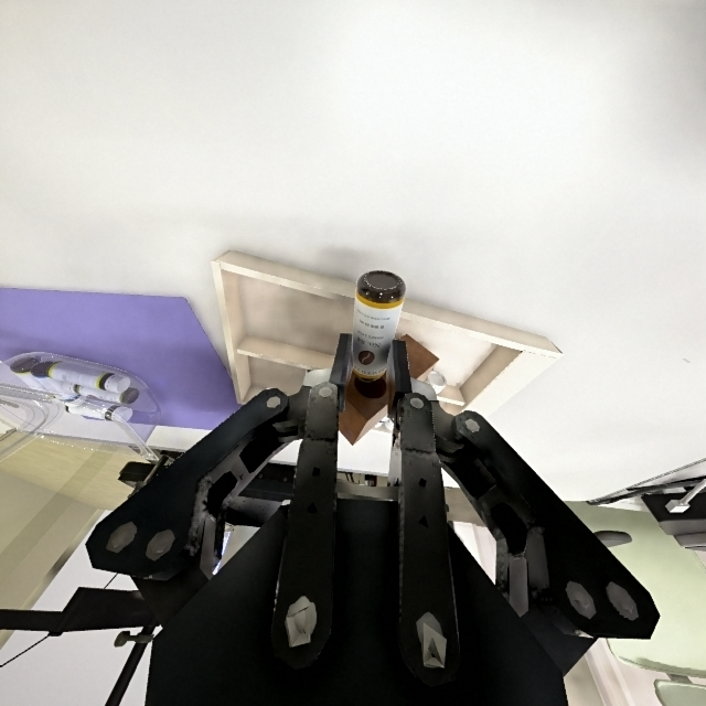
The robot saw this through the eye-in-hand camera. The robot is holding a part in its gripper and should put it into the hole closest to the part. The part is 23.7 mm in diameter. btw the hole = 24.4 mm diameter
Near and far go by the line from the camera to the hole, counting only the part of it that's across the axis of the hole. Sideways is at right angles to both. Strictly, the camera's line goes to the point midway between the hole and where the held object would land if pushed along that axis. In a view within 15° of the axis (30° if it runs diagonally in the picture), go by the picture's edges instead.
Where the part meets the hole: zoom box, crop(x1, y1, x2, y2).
crop(300, 250, 500, 450)
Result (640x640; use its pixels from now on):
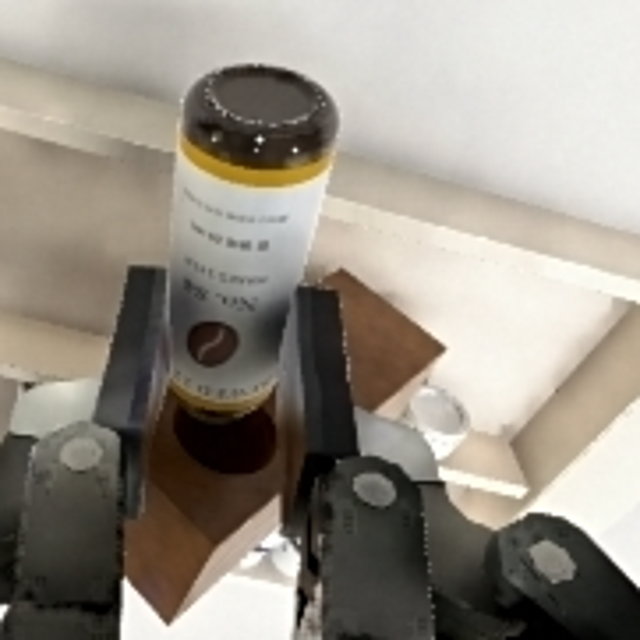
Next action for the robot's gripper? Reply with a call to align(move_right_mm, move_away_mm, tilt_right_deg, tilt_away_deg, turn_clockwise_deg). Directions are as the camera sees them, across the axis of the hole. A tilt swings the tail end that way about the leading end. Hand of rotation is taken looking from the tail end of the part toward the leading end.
align(5.4, 0.4, 9, 7, 0)
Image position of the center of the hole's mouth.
(225, 428)
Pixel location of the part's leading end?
(214, 393)
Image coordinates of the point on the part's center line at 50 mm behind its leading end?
(246, 202)
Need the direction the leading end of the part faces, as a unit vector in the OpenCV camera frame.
[-0.06, 0.68, 0.73]
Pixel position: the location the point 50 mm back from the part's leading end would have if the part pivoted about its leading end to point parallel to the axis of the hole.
(303, 201)
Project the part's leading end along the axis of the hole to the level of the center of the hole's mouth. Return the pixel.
(203, 418)
